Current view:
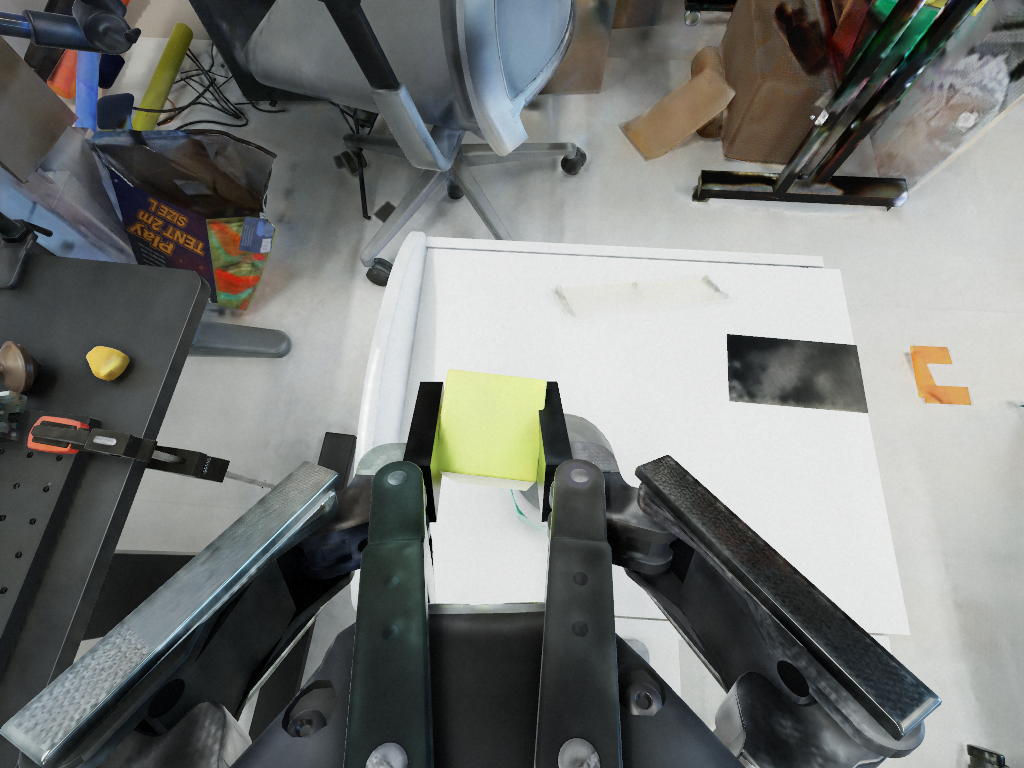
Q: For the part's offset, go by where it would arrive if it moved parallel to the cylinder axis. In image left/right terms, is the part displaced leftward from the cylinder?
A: Yes
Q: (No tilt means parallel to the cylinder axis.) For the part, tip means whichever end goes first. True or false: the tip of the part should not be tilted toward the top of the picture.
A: True
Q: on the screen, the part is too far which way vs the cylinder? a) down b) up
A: b
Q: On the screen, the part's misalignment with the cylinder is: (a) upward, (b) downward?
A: (a) upward
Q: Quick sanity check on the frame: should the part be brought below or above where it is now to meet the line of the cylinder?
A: Below
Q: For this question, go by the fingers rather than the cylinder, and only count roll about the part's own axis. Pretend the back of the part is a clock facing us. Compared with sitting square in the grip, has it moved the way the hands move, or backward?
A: It has moved the way the hands move, 7°.
